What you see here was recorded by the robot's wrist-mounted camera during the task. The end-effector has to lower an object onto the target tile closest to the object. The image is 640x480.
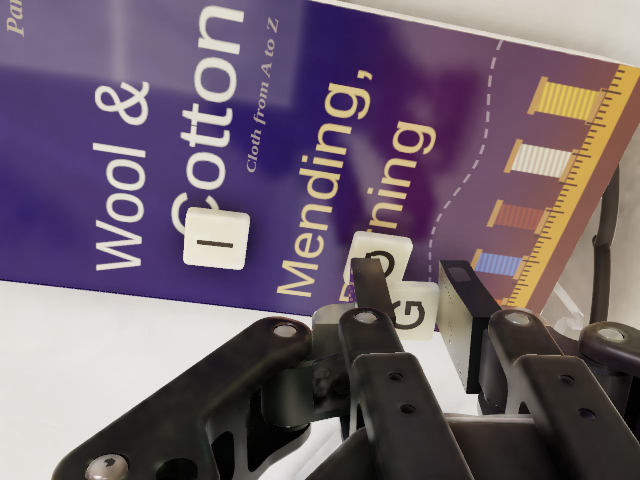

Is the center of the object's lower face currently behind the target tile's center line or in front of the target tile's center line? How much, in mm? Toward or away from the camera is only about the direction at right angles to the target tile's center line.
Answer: 7.1 mm behind
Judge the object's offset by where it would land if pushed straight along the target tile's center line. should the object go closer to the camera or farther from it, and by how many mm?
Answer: closer to the camera, 7.1 mm
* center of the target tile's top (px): x=378, y=265
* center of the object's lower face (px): x=403, y=307
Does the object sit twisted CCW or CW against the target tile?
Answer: It sits twisted 8.2° CCW.
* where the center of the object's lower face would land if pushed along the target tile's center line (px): x=394, y=278
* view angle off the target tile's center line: 36.0 degrees
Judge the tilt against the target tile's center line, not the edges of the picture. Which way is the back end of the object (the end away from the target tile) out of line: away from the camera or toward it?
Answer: Toward it
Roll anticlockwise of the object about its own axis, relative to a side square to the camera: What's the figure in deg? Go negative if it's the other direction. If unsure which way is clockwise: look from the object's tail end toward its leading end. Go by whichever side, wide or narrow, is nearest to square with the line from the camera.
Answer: -18.7
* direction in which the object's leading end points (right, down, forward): [0.00, -0.42, 0.91]
